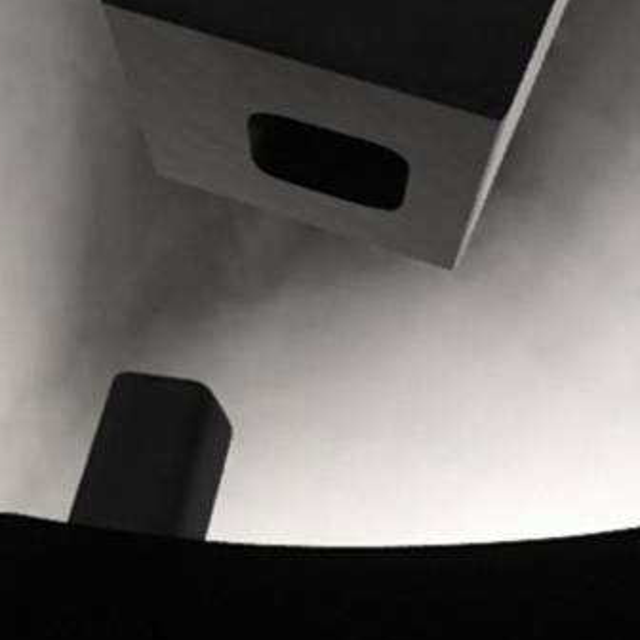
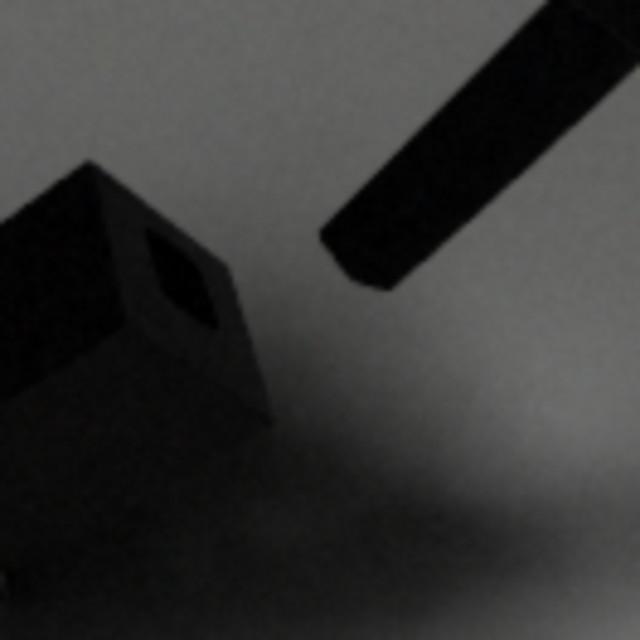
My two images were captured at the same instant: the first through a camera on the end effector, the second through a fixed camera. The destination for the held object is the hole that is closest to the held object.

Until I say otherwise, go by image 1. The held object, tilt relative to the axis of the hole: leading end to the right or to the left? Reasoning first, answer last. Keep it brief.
Leading end at (178,395)
10 mm back along its center line: (141,520)
If it were straight, that would be at (128,517)
The difference has a component of 13.7 px to the right
At about 13.3 px/mm, that's 13.7 / 13.3 = 1.0 mm
Its back end leans asin(1.0 / 10) = 6° that way, so its leading end points to the left
Final answer: Left

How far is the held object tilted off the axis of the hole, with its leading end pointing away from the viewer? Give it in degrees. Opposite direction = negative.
+8

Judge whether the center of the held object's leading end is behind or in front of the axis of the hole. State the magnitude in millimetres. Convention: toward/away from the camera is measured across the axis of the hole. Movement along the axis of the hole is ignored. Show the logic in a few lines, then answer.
Image 1: leading end at (178,395), hole at (326,163)
Image 2: leading end at (351,266), hole at (182,279)
Let g be the gap along the axis, d the offset away from image 1's camera, and s the offset to the right in image 1
s ≈ -3.5 mm
In image 1 it looks 18.9 mm out along the axis: 0.94 g + 0.34 d + 0.01 s = 18.9
In image 2 it looks 9.4 mm across the axis (down is positive): 0.8 d - 0.61 s = 9.4
Solving: g = 16.9 mm, d = 9.1 mm
Final answer: 9.1 mm behind

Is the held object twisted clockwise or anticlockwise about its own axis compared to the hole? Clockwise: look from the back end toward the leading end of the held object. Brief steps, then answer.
Across its leading end, its midline runs from (129,387) to (229,403)
Matched to the hole, that would run from (127,383) to (230,407)
So it's rolled about 13° anticlockwise
Final answer: Anticlockwise

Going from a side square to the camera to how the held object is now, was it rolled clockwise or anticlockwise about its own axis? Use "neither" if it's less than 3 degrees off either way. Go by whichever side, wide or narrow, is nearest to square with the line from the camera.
Anticlockwise

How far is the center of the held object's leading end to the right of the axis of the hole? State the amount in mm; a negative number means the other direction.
-3.5

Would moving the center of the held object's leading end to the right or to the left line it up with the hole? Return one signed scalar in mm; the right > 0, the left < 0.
+3.5
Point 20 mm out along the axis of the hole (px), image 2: (322,185)
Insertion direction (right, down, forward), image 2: [-0.76, 0.57, 0.31]
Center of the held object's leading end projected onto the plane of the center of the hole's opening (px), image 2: (233,341)
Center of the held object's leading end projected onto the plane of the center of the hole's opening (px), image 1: (263,187)

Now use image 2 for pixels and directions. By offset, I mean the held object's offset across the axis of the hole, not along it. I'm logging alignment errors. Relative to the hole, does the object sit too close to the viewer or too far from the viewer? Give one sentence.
It sits too far from the viewer.

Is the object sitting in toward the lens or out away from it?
out
